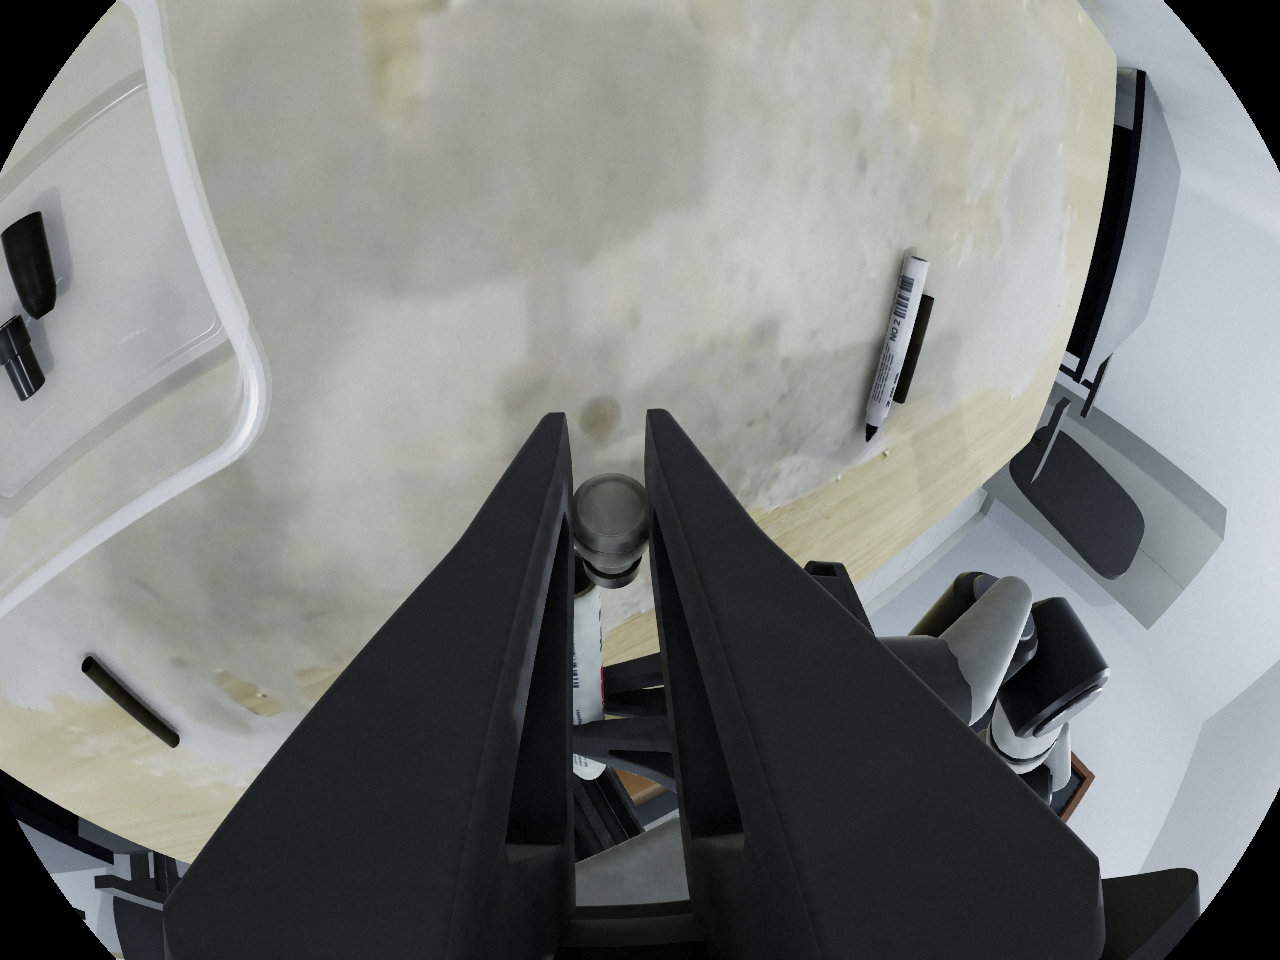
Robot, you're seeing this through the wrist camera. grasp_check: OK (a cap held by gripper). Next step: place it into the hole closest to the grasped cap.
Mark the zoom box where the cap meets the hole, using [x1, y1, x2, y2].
[480, 400, 760, 680]
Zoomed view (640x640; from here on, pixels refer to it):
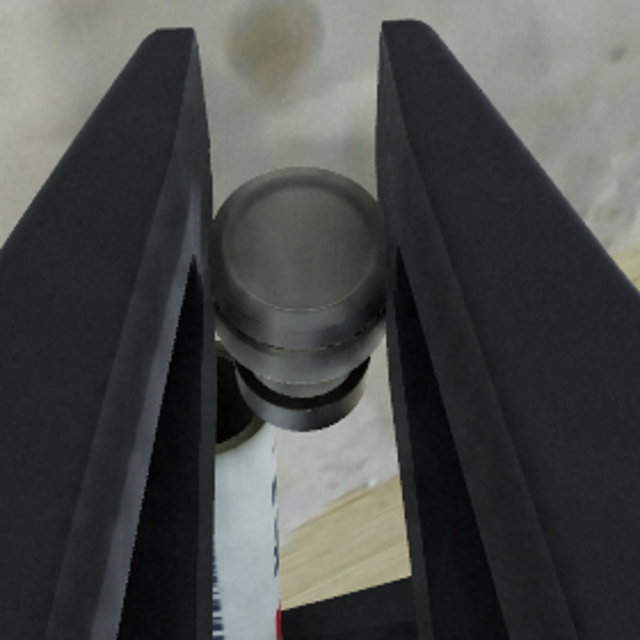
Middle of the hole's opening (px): (193, 394)
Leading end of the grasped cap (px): (302, 370)
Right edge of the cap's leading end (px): (368, 366)
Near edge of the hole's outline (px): (194, 447)
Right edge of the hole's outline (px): (261, 391)
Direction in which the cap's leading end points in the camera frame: [-0.04, 0.51, 0.86]
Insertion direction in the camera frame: [-0.04, 0.79, 0.61]
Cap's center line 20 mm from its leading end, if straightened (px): (303, 192)
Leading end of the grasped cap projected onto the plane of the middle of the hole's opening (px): (302, 392)
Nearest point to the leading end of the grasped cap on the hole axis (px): (191, 373)
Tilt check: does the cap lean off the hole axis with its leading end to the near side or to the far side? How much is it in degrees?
Far side, 21.6 degrees
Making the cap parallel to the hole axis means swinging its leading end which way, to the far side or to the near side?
Near side
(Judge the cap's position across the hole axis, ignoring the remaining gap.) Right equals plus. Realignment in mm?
-10 mm
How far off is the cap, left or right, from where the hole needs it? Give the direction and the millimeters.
10 mm right
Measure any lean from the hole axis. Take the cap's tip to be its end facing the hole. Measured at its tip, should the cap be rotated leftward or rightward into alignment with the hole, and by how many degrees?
Leftward, 2.0°
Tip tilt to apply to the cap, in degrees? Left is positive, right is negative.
+2.0°
